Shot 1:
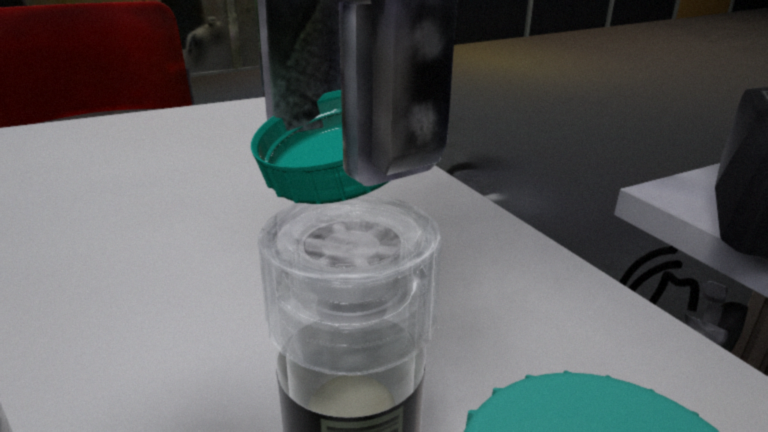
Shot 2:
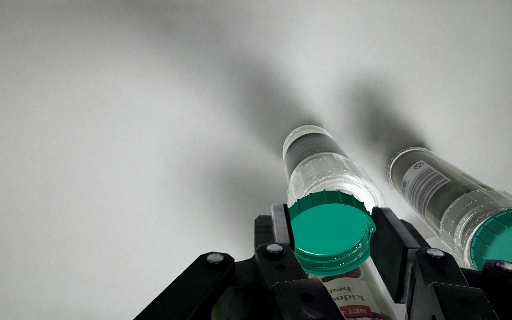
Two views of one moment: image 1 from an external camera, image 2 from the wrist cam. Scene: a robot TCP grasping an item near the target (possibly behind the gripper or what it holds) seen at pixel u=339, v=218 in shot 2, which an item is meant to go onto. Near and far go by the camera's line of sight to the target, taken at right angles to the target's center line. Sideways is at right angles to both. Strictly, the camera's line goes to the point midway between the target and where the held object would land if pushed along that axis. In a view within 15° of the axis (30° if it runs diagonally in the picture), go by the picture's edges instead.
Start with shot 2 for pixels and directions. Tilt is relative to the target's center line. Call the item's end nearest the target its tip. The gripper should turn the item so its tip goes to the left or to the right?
So the tip goes to the left.

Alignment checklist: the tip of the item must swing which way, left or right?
left

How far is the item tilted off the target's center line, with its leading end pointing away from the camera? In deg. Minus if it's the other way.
-13.9

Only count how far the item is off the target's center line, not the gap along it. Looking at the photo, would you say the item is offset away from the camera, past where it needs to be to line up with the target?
No

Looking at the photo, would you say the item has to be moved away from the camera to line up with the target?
Yes

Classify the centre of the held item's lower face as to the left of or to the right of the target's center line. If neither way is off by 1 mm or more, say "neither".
Left

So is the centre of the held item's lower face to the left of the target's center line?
Yes
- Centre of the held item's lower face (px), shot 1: [342, 163]
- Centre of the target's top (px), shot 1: [350, 224]
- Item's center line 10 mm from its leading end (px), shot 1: [332, 129]
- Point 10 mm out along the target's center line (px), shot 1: [350, 188]
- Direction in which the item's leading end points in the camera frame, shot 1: [0.20, 0.79, 0.58]
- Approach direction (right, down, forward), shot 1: [-0.01, 0.89, 0.46]
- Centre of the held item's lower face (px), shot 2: [325, 223]
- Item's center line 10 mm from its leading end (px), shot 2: [328, 239]
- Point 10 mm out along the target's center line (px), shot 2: [343, 227]
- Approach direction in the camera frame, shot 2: [0.02, -0.27, 0.96]
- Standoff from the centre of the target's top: 13 mm
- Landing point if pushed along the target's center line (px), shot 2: [321, 211]
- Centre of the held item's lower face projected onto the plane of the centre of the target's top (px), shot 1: [343, 208]

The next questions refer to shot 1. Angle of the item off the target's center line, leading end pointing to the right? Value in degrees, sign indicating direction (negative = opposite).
+12.9

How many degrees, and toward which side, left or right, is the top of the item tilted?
12.9 degrees, left

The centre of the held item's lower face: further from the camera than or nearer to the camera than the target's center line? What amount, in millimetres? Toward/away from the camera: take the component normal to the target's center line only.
9 mm further

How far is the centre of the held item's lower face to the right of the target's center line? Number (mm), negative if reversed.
-2

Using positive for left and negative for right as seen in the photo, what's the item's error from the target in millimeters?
+2 mm
